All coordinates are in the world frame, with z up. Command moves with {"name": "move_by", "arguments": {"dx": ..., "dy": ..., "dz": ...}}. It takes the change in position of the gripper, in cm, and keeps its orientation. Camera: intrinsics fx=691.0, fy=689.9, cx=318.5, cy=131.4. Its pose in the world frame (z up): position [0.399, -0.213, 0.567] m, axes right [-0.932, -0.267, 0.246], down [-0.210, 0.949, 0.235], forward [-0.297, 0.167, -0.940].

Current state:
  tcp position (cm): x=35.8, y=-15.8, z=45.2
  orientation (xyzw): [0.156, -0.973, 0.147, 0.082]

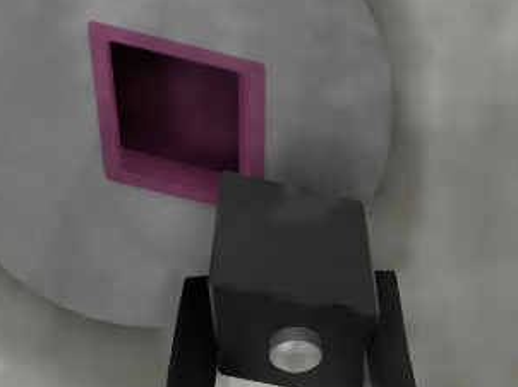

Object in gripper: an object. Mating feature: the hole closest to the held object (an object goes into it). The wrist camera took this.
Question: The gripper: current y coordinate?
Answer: -15.8 cm

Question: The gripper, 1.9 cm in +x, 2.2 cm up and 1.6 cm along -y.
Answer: {"name": "move_by", "arguments": {"dx": 1.9, "dy": -1.6, "dz": 2.2}}

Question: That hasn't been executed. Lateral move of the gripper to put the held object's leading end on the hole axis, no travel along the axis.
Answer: {"name": "move_by", "arguments": {"dx": 2.3, "dy": -1.2, "dz": 0.0}}

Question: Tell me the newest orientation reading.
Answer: [0.156, -0.973, 0.147, 0.082]
